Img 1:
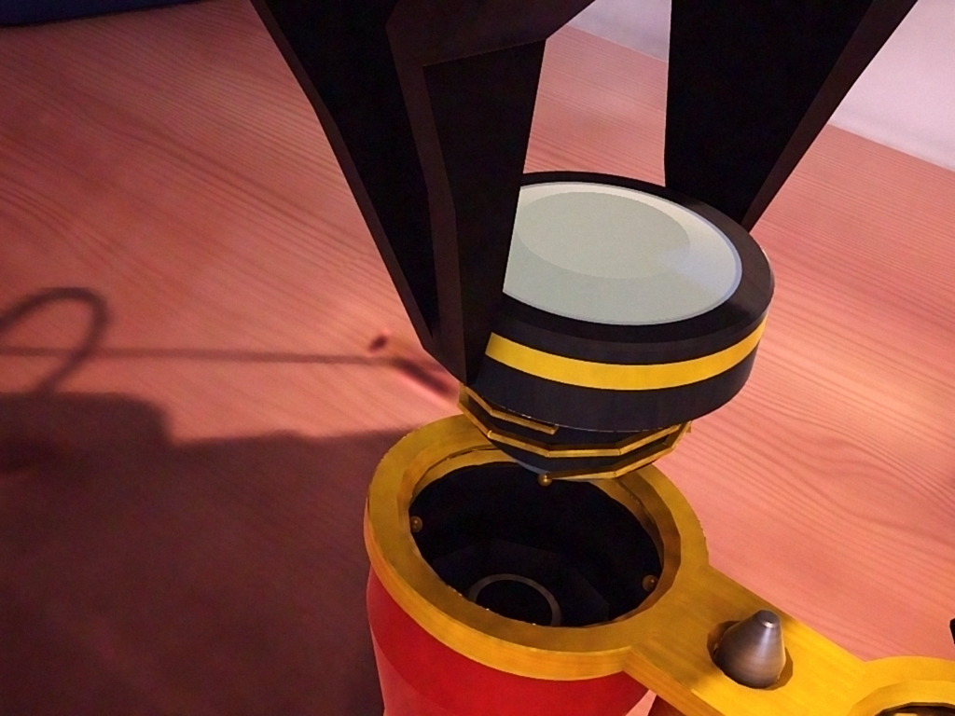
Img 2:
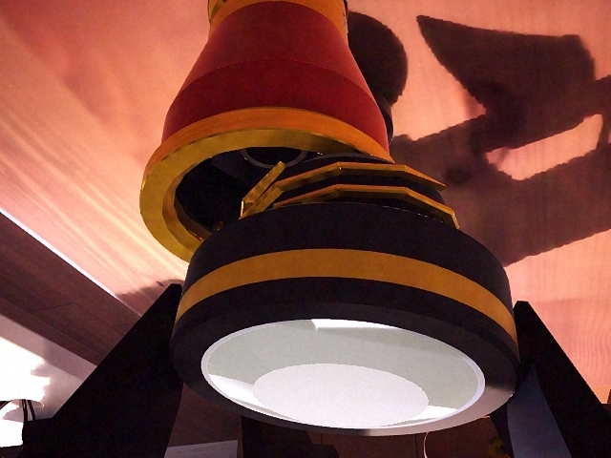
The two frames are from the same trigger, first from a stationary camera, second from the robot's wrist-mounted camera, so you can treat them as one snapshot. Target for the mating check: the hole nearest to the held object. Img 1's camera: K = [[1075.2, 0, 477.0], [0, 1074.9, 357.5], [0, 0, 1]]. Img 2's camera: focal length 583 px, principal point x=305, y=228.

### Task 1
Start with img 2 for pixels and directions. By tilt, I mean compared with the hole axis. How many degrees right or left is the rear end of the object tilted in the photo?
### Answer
6° left.

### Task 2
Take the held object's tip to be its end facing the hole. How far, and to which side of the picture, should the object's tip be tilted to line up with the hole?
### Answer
6° to the left

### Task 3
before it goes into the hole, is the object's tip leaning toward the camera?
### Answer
no

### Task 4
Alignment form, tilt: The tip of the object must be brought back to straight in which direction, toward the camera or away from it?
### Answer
The tip must be brought back 2° toward the camera.

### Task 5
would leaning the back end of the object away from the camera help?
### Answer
yes

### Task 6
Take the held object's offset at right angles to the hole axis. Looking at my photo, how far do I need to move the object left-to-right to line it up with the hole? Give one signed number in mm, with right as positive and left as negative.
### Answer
-15 mm

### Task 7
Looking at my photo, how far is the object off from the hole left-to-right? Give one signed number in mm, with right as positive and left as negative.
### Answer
+15 mm

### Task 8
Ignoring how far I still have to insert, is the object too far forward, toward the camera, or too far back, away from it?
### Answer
It's too far forward.

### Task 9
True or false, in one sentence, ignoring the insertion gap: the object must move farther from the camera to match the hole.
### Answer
True, it must move farther from the camera.

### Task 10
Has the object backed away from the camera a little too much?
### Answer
No
